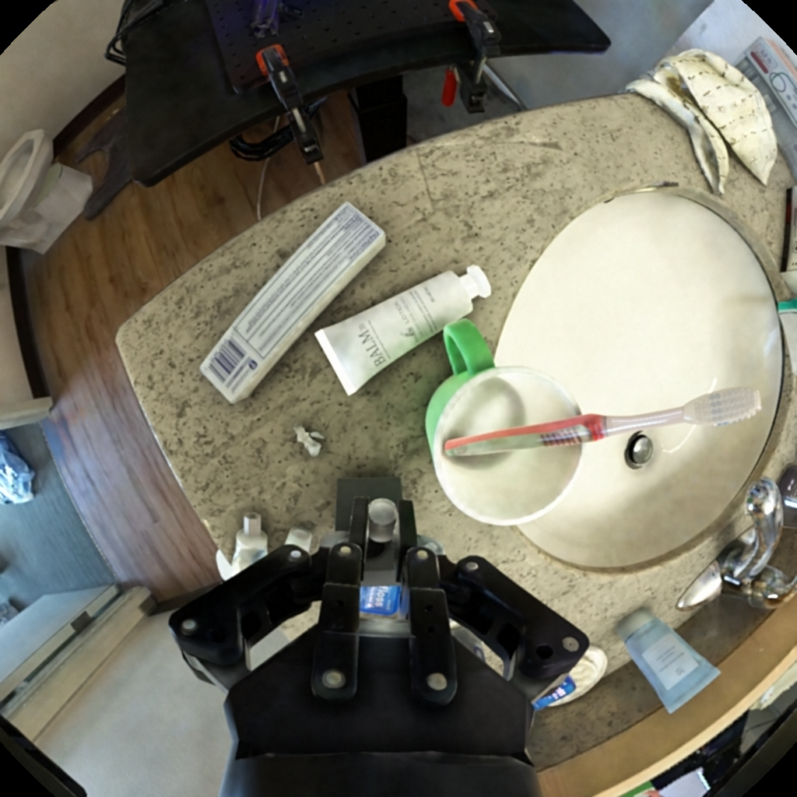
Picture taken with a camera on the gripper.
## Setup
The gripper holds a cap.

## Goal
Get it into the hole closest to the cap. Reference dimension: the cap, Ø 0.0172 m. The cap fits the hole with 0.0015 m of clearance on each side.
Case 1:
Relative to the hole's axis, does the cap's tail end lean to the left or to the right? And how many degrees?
Right, 3°

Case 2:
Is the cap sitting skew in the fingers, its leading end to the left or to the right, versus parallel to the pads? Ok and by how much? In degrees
Right, 1°

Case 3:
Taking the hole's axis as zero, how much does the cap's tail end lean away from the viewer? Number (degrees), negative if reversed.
-8

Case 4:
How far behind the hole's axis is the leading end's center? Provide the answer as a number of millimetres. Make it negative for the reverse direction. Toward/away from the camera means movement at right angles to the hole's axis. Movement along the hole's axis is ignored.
-1.4

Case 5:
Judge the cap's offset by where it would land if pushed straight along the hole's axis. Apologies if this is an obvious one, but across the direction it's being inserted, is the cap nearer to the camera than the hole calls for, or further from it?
nearer

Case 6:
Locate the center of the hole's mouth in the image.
(367, 542)

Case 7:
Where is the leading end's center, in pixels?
(381, 527)

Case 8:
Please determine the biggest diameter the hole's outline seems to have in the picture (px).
37 px

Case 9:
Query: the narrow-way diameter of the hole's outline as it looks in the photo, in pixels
31 px

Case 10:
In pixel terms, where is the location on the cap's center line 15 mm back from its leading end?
(382, 514)

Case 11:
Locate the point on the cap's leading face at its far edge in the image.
(380, 511)

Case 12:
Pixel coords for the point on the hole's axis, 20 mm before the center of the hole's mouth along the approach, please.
(366, 523)

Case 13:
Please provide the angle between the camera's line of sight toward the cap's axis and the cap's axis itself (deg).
24°

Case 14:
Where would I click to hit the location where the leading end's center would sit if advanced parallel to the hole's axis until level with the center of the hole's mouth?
(381, 544)

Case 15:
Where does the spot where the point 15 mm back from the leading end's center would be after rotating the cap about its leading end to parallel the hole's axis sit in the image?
(381, 510)
